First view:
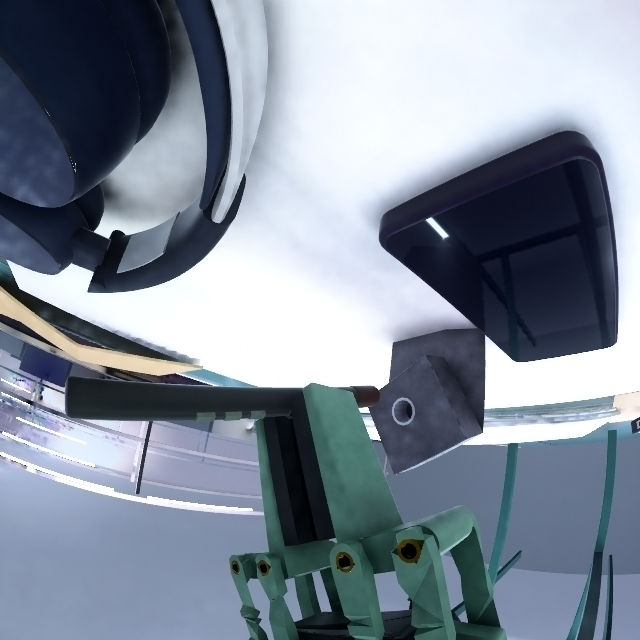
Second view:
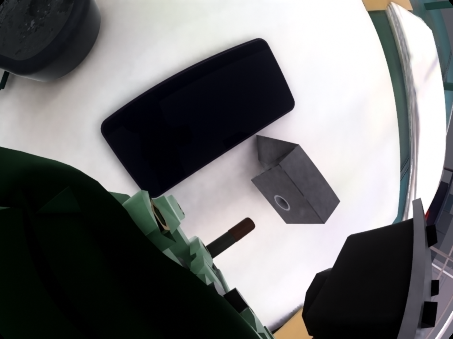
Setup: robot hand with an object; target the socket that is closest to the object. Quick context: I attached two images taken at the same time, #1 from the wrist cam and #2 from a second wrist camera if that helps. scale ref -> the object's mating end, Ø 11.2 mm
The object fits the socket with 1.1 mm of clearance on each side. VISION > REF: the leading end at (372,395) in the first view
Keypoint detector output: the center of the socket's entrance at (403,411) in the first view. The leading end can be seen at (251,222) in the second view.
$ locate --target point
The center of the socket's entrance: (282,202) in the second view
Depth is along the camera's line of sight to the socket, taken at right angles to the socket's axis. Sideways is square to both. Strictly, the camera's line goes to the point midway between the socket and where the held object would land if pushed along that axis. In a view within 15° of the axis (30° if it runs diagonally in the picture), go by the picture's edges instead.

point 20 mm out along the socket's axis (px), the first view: (381,413)
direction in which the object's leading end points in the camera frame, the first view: [0.65, 0.15, 0.74]
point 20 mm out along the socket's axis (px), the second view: (265,220)
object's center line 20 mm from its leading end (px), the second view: (231,236)
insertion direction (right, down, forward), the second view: [0.74, -0.59, 0.33]
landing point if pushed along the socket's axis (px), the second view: (273,200)
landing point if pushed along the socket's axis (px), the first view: (402,395)

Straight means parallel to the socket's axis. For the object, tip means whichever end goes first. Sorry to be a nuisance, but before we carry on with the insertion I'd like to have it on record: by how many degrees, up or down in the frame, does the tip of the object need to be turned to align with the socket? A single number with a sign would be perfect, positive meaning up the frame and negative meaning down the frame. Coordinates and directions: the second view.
+6°

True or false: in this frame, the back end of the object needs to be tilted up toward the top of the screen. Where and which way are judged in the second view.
False

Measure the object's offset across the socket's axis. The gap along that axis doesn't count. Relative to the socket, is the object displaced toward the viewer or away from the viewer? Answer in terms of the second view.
Away from the viewer

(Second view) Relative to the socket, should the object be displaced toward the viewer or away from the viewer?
Toward the viewer

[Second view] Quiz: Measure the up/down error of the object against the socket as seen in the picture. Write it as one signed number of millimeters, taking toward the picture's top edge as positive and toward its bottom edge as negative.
+6.4 mm

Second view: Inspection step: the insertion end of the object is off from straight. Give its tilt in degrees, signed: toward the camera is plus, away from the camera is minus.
-8°

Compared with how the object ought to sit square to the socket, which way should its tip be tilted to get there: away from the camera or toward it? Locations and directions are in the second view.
Toward it
